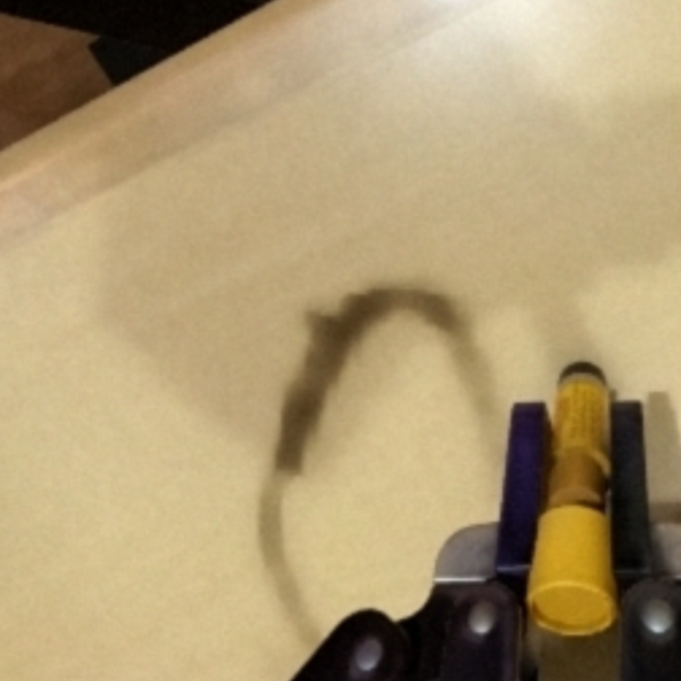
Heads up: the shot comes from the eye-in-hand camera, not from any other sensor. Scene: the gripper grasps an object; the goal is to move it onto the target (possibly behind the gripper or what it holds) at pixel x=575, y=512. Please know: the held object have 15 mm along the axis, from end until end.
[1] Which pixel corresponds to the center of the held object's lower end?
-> [575, 531]

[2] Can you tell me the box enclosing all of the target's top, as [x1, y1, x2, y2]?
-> [546, 485, 605, 538]

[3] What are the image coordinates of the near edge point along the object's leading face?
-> [576, 504]

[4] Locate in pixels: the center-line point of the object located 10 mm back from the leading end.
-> [572, 581]

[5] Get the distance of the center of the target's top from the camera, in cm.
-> 12.4 cm

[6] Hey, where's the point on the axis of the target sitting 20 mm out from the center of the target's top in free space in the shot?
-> [571, 586]

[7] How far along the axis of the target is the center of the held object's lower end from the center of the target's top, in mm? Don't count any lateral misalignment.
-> 3.5 mm

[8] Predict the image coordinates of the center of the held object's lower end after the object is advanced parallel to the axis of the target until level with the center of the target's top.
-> [576, 520]

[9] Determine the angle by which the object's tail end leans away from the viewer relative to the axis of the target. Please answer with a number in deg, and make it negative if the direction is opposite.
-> 18

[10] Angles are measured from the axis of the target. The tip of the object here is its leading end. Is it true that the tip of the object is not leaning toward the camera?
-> No

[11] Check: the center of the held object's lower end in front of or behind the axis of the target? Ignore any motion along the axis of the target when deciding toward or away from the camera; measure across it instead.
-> Behind

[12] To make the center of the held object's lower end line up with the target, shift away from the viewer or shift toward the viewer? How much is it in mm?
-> 1.7 mm toward

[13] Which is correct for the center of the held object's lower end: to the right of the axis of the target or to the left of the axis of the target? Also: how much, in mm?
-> 0.1 mm right

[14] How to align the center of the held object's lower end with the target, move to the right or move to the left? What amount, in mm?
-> 0.1 mm left

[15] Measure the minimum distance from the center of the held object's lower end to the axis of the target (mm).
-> 1.7
